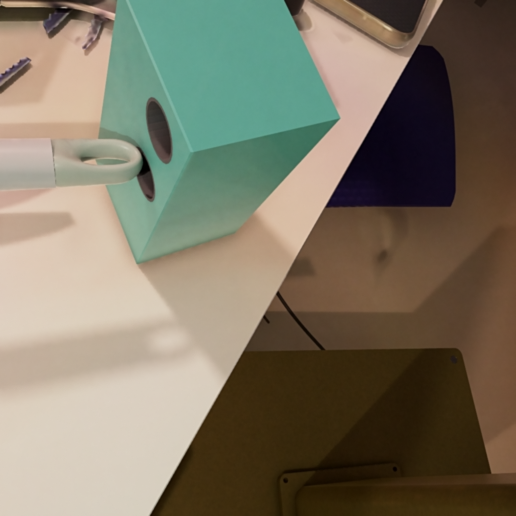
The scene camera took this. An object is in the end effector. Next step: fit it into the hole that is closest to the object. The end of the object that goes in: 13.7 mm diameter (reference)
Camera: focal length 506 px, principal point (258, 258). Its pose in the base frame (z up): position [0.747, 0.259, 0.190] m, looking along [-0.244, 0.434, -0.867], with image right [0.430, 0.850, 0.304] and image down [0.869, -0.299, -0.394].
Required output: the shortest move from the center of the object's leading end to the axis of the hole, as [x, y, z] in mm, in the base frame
[1.1, 0.0, -6.4]
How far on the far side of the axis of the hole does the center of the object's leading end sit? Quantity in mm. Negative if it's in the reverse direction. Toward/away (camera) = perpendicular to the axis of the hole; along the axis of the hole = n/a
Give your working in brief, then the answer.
Leading end at (142, 160), hole at (143, 174)
Gap along the axis ≈ 0.8 mm
Pushed straight in, it lands at (144, 160)
Its miss has a component of 4.8 px closer to the camera
Scale that way ≈ 0.96 px/mm
Offset = 4.8 / 0.96 = 5.0 mm
=> -5.0
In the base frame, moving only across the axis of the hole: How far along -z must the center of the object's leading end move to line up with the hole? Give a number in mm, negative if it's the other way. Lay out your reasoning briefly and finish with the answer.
Move down in the image ≈ 4.1 mm, along [0.87, 0.00, -0.50]
Move farther from the camera ≈ 5.0 mm, along [-0.50, 0.00, -0.87]
z: 4.1 × -0.5 + 5.0 × -0.87 = -6.4 mm
=> 6.4
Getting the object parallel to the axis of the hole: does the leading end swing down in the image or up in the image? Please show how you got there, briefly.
Leading end at (142, 160)
30 mm back along its center line: (32, 163)
If it were straight, that would be at (37, 184)
The difference has a component of 21.6 px up in the image
At about 3.81 px/mm, that's 21.6 / 3.81 = 5.7 mm
Its back end leans asin(5.7 / 30) = 11° that way, so its leading end points down in the image
=> up
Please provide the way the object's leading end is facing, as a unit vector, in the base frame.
[0.21, 0.98, -0.01]
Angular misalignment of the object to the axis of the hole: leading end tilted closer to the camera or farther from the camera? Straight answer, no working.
closer
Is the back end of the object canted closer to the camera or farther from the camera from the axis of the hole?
farther
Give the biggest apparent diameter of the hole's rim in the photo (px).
51 px
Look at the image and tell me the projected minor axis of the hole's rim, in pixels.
14 px
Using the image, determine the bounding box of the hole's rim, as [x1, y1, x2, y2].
[134, 149, 153, 198]
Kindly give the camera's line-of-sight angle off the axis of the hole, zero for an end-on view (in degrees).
74 deg
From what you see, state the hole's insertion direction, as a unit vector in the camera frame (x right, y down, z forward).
[0.85, -0.30, 0.43]
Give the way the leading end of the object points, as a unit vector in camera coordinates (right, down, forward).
[0.92, -0.10, 0.39]
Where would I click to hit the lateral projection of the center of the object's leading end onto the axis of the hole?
(141, 175)
